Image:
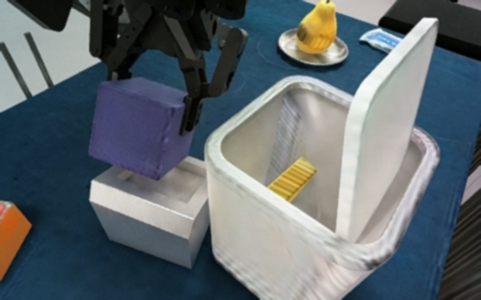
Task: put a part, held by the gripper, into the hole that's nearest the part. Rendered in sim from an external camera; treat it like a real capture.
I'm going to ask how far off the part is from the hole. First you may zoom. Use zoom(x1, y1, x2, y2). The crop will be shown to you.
zoom(0, 0, 280, 280)
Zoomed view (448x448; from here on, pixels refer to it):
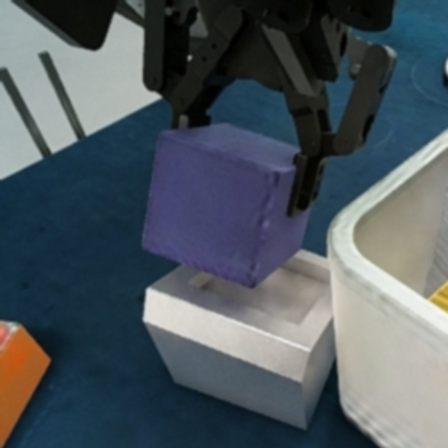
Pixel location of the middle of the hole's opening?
(269, 277)
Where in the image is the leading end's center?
(227, 251)
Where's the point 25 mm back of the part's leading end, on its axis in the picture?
(234, 214)
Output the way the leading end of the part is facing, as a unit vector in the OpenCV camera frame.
[-0.28, 0.90, 0.33]
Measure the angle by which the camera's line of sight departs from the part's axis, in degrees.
65 deg
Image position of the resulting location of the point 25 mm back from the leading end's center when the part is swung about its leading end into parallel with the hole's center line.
(233, 215)
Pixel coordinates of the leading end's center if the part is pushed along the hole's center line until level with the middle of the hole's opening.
(224, 266)
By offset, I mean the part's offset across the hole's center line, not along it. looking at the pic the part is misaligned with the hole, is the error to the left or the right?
to the left
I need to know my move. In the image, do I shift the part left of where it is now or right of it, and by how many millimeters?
Right of it, 28.3 mm
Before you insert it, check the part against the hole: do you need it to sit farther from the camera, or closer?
Closer
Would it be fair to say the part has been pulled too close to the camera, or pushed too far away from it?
pushed
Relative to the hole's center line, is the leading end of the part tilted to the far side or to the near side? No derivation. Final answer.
near side
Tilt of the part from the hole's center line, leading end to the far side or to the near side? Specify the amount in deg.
near side, 4 deg
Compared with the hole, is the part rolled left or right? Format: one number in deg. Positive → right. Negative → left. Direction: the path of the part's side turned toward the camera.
-1
